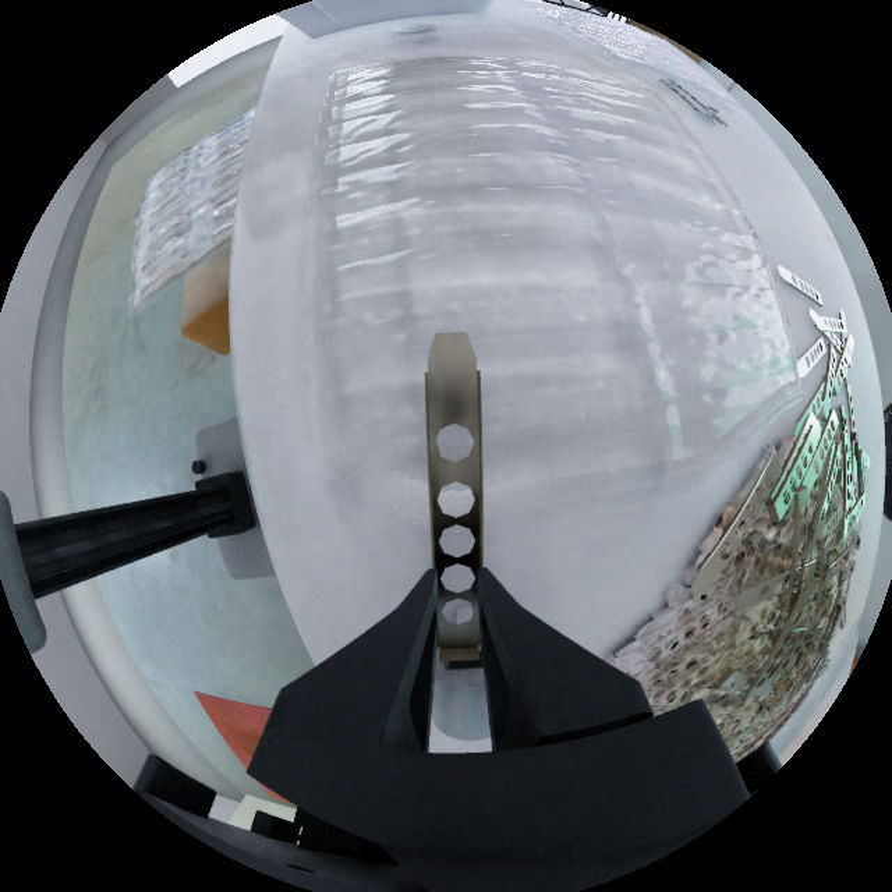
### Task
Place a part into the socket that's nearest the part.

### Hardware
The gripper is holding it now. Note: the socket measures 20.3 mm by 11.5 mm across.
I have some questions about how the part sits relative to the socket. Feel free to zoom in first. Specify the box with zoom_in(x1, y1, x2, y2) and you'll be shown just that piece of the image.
zoom_in(340, 470, 580, 710)
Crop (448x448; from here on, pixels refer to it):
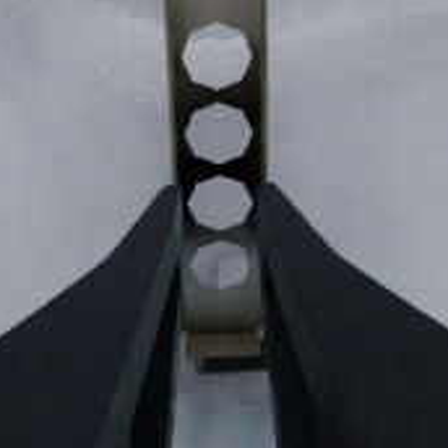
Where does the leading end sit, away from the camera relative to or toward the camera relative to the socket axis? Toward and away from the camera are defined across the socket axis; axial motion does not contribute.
Toward
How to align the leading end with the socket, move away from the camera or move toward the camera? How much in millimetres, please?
3.1 mm away
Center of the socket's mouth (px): (245, 354)
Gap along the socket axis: 5.7 mm
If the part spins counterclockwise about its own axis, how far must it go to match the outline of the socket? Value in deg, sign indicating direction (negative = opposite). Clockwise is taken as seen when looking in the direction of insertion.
+2
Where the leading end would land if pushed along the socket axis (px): (223, 363)
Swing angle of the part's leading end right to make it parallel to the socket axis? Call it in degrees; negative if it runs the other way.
+1
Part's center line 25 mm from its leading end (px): (221, 255)
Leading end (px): (222, 344)
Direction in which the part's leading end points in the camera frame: [0.03, 0.99, 0.13]
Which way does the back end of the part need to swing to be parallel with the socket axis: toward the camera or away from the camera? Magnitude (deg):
7 deg away
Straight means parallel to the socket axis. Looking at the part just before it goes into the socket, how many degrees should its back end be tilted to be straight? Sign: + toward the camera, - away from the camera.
-7°
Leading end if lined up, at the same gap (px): (245, 335)
